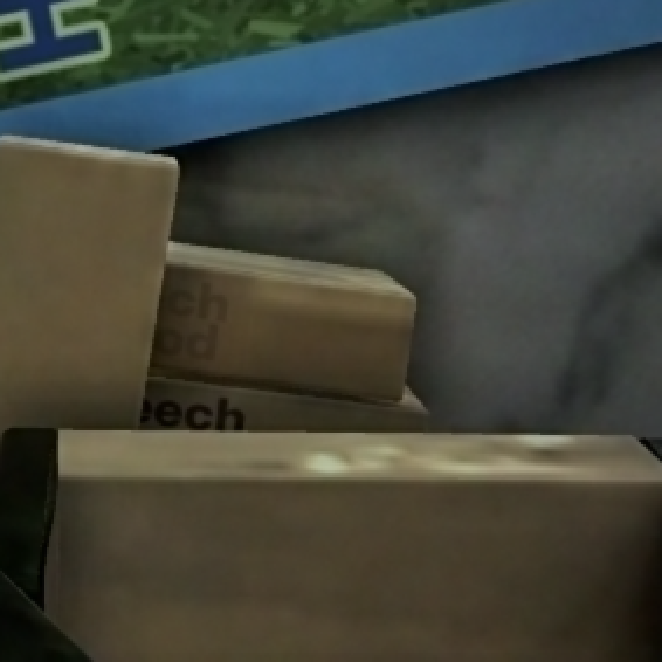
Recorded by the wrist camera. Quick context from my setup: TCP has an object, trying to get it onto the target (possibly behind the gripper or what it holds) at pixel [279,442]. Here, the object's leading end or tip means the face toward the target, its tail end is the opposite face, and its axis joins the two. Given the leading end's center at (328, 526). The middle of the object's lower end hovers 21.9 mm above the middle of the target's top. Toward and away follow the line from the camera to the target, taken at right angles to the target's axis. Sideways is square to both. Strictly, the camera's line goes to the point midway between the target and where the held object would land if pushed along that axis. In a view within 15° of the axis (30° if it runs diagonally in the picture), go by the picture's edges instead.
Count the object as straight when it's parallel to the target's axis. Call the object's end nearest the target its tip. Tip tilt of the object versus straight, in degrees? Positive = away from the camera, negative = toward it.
-4°
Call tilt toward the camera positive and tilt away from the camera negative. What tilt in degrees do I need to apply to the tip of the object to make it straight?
-4°
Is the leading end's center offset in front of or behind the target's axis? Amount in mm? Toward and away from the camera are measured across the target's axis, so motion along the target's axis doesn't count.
5.7 mm behind
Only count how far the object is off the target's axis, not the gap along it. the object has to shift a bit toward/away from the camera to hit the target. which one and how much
toward, 5.7 mm
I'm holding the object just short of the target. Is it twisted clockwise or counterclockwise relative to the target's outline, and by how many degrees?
Counterclockwise, 6 degrees.
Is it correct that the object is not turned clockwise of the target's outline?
Yes
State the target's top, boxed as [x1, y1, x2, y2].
[126, 373, 433, 511]
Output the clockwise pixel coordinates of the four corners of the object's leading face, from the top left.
(30, 427), (633, 433), (616, 621), (29, 616)
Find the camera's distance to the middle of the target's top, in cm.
18.8 cm
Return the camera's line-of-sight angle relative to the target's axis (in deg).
17
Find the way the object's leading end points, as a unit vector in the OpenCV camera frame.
[-0.01, -0.17, 0.99]
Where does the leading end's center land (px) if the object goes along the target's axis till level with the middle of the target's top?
(306, 473)
